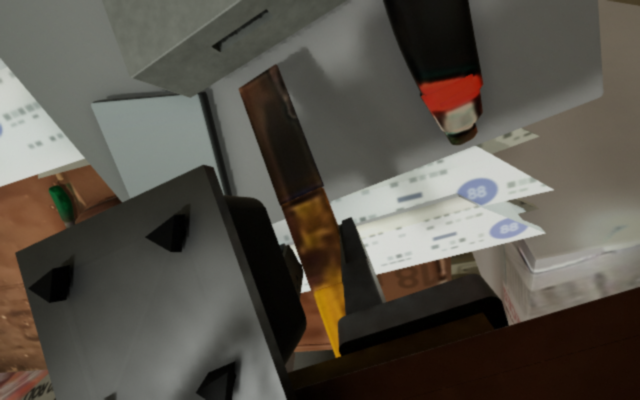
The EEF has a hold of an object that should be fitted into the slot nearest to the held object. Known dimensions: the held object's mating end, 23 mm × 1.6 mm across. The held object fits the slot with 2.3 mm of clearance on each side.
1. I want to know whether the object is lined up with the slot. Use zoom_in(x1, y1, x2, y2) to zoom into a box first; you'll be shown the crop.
zoom_in(80, 0, 350, 270)
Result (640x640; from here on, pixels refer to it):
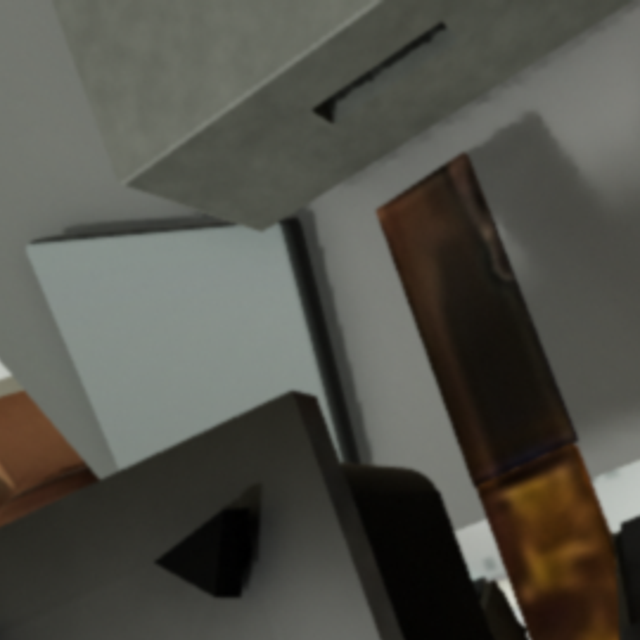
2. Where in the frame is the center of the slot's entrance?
[384, 75]
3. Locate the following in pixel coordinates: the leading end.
[420, 182]
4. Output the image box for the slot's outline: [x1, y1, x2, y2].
[310, 21, 459, 124]
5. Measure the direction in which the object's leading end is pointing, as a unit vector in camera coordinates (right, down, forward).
[-0.35, -0.92, 0.16]
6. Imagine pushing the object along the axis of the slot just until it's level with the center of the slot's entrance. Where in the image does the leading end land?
[408, 149]
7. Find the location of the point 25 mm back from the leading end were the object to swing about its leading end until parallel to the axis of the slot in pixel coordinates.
[463, 295]
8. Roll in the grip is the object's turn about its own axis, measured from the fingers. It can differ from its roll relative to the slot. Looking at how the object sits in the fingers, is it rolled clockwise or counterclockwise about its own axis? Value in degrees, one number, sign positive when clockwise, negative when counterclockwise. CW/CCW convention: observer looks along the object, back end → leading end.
-9
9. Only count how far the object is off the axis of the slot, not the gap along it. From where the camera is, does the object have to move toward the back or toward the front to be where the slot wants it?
front
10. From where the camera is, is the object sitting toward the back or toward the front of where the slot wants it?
back
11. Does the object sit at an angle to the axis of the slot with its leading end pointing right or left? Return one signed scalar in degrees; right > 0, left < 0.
0
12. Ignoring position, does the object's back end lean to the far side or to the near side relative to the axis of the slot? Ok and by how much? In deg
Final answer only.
7 degrees to the near side
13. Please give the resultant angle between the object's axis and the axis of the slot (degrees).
7
